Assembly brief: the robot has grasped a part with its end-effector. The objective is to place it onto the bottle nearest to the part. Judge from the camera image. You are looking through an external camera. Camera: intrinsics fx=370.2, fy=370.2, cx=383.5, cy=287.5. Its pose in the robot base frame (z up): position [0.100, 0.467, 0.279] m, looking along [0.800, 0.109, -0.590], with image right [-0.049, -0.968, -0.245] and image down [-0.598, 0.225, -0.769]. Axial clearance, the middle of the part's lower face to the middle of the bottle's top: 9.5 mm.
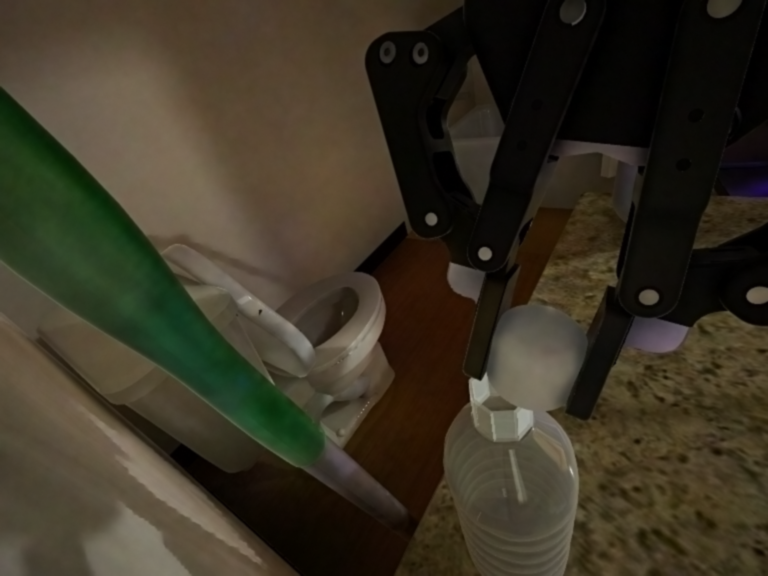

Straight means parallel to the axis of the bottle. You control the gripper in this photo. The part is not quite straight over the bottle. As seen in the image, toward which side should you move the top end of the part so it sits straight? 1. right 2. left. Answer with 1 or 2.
2

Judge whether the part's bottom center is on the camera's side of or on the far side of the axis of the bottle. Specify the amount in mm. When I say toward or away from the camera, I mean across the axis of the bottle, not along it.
Camera's side, 0.9 mm

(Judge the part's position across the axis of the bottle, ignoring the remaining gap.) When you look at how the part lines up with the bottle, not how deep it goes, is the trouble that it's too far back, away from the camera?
No

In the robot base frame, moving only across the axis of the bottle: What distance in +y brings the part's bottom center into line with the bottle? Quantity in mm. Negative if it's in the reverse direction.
9.7

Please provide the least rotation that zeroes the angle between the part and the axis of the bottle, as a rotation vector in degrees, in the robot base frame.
[-10, 4, 0]

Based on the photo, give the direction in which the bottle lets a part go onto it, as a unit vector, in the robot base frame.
[0.00, 0.00, -1.00]
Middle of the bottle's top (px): (499, 388)
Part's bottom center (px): (528, 374)
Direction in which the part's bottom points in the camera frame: [0.07, 0.75, 0.65]
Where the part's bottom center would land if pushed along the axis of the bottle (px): (529, 390)
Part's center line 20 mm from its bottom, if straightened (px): (527, 333)
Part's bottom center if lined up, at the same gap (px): (497, 371)
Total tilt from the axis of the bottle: 11 degrees
